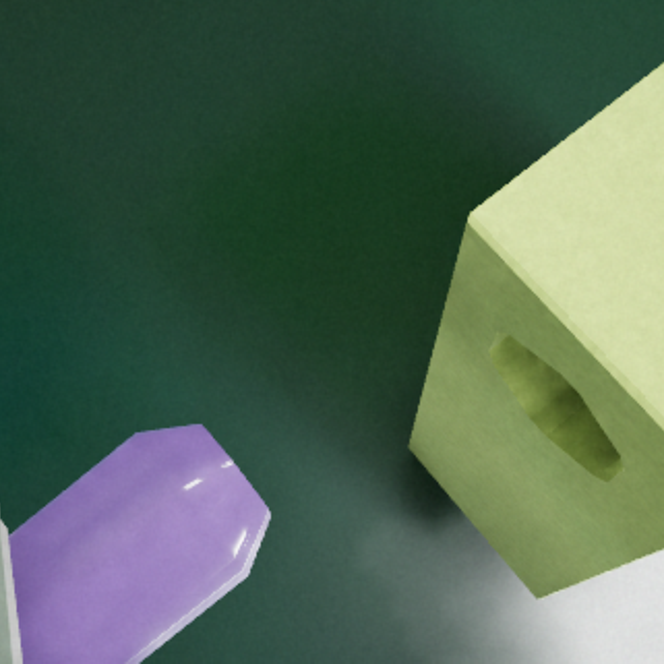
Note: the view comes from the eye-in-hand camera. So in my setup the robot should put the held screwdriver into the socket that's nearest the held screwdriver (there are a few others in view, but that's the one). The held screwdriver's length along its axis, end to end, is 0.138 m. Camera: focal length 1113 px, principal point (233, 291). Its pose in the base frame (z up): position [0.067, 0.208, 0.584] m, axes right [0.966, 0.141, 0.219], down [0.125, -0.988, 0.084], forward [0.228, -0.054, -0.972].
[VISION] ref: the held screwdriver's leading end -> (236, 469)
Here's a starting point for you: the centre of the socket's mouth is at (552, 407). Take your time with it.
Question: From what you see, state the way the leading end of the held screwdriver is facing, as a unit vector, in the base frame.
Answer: [0.71, 0.70, -0.01]
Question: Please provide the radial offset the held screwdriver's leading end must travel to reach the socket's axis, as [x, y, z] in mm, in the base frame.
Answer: [9.3, -9.6, 2.6]
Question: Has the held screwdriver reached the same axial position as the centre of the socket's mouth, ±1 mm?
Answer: No
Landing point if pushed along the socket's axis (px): (464, 290)
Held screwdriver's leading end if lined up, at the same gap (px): (327, 590)
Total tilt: 1°
